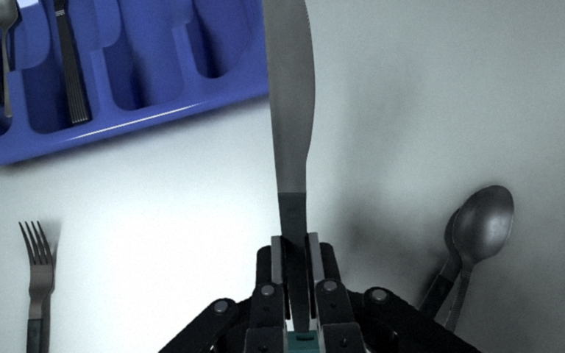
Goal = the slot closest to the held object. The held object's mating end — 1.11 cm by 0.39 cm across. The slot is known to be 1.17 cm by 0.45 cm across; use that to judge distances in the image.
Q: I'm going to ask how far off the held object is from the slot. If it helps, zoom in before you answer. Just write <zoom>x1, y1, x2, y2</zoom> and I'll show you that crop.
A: <zoom>260, 253, 360, 353</zoom>
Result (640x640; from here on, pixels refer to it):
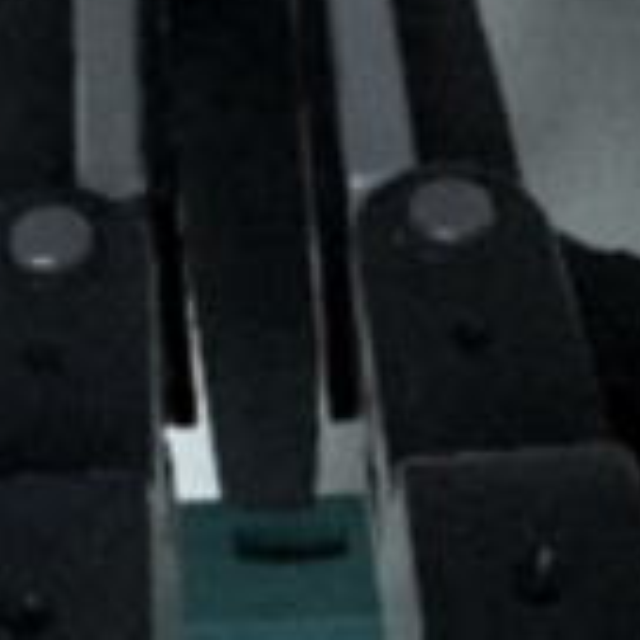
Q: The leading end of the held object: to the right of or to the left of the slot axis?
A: left
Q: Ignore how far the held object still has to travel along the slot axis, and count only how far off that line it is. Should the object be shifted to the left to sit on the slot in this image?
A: No
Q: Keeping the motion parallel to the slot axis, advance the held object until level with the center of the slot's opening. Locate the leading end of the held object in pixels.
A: (272,541)
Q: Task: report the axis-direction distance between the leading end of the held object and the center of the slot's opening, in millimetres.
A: 5.4 mm
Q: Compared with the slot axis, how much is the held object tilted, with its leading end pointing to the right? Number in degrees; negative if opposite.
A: -0.1
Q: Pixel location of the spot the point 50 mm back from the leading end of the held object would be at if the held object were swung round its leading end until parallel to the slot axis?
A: (243,109)
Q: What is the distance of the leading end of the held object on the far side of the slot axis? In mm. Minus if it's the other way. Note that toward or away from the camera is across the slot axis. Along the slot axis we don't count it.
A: 0.4
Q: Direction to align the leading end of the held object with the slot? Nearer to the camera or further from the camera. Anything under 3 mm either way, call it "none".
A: none
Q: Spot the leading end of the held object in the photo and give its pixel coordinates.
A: (269,503)
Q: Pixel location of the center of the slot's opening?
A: (290,543)
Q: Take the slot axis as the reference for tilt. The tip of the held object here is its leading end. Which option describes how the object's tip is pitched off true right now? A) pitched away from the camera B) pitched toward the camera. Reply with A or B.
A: A
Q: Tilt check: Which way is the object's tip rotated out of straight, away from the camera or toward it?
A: The tip is rotated 9.3° away from the camera.
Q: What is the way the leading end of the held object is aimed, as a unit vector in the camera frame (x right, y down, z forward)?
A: [0.07, 0.82, 0.57]
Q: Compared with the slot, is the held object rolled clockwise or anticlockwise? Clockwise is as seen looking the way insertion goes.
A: clockwise
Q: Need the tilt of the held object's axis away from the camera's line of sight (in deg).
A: 31.4°
